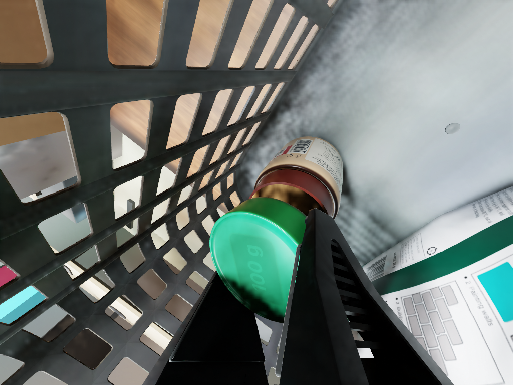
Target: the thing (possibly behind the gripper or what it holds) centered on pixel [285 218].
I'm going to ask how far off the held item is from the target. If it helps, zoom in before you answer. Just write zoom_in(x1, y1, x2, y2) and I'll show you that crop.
zoom_in(180, 140, 400, 360)
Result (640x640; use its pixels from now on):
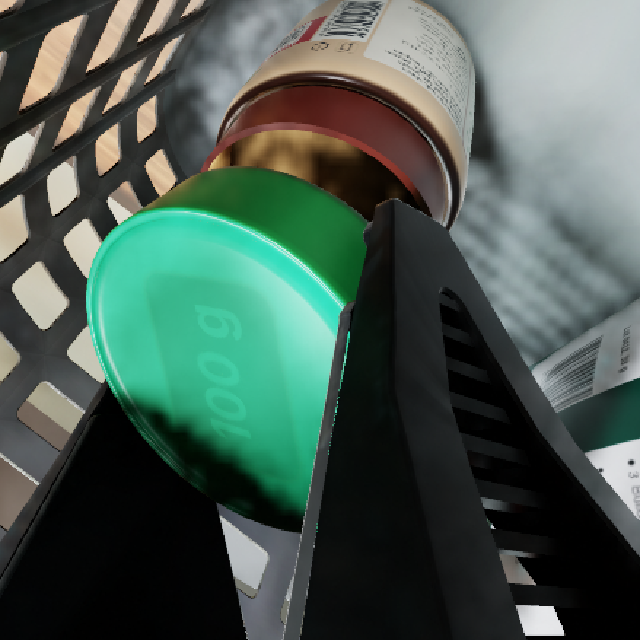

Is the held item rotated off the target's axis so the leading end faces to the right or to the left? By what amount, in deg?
12° right

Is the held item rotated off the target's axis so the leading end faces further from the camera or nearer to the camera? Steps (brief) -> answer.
If it were straight, the held item would be seen about 54° from end-on
It's seen about 45° from end-on
Its back end leans 54 - 45 = 9° nearer to the camera, so its leading end points further from the camera
Answer: Further

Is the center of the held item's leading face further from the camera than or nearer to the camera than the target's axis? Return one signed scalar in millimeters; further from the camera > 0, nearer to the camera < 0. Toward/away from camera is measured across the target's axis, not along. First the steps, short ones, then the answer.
Leading end at (269, 317), target at (306, 229)
Gap along the axis ≈ 25.8 mm
Pushed straight on, it lands at (304, 237)
Its miss has a component of 8.5 px further from the camera
Scale that way ≈ 2.94 px/mm
Offset = 8.5 / 2.94 = 2.9 mm
Answer: 2.9
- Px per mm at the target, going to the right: 4.2
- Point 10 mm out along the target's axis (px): (294, 257)
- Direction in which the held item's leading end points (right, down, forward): [0.53, -0.31, 0.79]
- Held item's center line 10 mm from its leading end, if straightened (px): (252, 356)
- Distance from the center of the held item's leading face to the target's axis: 2.9 mm
